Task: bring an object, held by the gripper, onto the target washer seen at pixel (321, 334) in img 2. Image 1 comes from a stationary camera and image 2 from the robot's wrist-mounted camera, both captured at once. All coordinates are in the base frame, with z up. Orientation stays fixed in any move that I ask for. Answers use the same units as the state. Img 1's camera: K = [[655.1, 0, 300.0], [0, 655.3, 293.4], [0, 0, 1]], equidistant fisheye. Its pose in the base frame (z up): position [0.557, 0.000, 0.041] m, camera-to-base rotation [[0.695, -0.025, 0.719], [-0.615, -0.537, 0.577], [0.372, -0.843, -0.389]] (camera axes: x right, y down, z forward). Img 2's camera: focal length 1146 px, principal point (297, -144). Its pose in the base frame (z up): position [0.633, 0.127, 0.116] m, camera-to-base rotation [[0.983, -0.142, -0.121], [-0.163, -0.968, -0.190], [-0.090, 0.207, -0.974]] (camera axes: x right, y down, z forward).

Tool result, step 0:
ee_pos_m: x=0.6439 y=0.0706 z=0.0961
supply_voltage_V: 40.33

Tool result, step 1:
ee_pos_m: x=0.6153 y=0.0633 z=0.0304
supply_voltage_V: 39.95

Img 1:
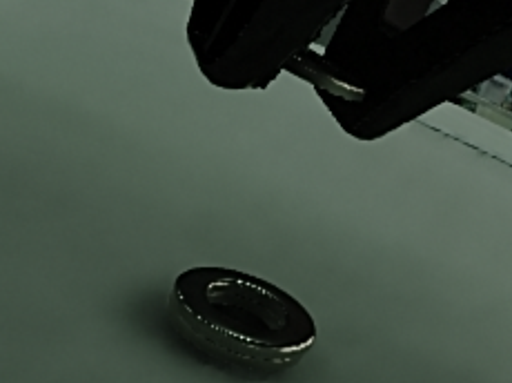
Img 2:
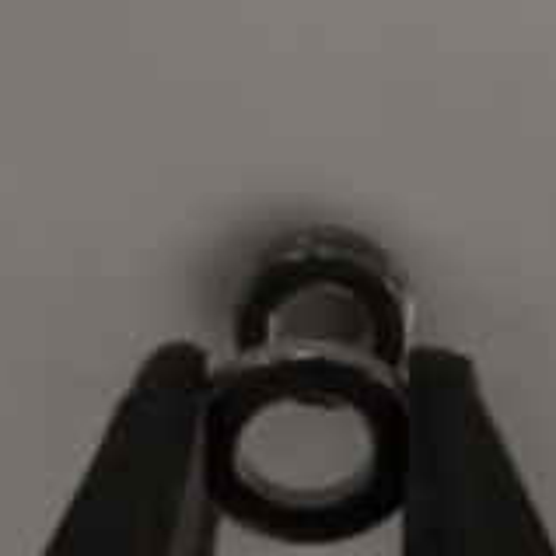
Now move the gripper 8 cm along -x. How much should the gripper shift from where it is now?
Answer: x=-0.0800 y=0.0000 z=0.0000
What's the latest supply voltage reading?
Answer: 39.95 V
